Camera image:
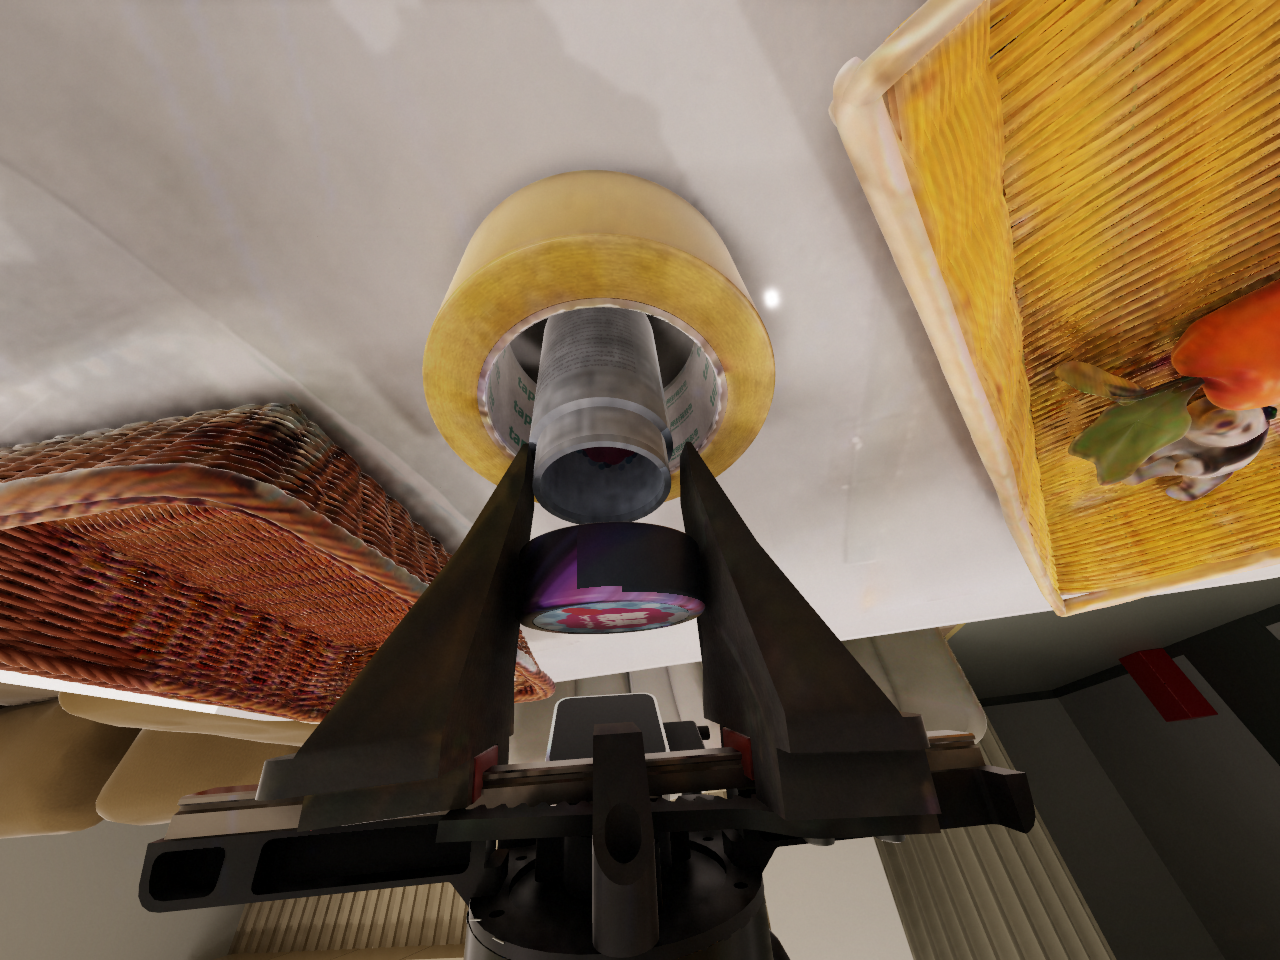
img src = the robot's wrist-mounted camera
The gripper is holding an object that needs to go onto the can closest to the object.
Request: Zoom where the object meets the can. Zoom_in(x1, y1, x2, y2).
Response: zoom_in(470, 350, 770, 650)
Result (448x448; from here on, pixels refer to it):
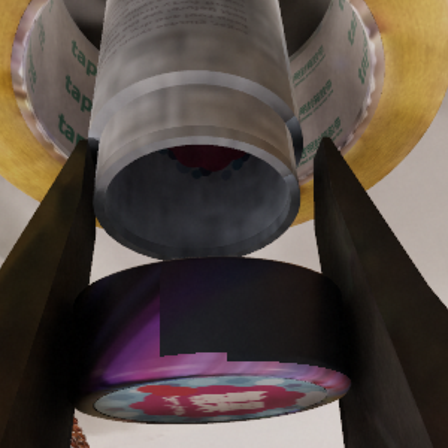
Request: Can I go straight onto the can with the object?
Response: No. Swing the object's back end 9.8 degrees to the near side, pivoting on its leading end. Shift the object 0.16 cm left and 0.84 cm to the near side. Then slide it straight on.
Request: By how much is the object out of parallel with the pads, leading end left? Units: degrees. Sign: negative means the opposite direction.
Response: 0.2
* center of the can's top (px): [198, 208]
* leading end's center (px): [209, 307]
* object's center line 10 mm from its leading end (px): [211, 361]
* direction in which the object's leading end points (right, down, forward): [-0.06, -0.87, 0.48]
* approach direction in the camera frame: [-0.08, -0.78, 0.62]
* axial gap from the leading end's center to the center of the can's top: 1.71 cm
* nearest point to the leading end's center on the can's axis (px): [200, 284]
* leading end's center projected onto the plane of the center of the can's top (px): [207, 232]
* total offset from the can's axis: 0.86 cm
